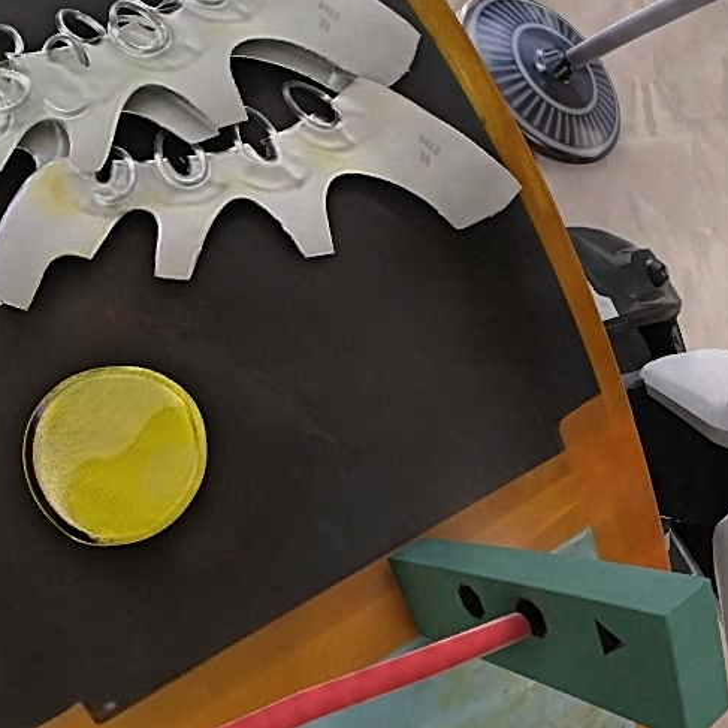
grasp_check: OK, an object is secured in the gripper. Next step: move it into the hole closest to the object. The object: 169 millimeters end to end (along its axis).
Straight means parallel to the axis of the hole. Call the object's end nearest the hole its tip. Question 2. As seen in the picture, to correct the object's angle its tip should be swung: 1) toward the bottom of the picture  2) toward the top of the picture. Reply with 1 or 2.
2
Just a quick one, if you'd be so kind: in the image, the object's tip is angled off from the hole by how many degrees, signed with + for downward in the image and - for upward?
+7°
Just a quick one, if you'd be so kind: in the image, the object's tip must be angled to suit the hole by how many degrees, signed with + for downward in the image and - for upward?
-7°
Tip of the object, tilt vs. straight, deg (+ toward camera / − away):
-5°
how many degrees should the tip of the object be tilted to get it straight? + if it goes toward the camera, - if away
+5°
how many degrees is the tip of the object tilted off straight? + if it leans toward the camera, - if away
-5°
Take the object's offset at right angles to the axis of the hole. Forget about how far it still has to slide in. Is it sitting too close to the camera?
No
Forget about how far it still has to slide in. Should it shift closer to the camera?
Yes
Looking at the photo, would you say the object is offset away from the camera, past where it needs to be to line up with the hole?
Yes
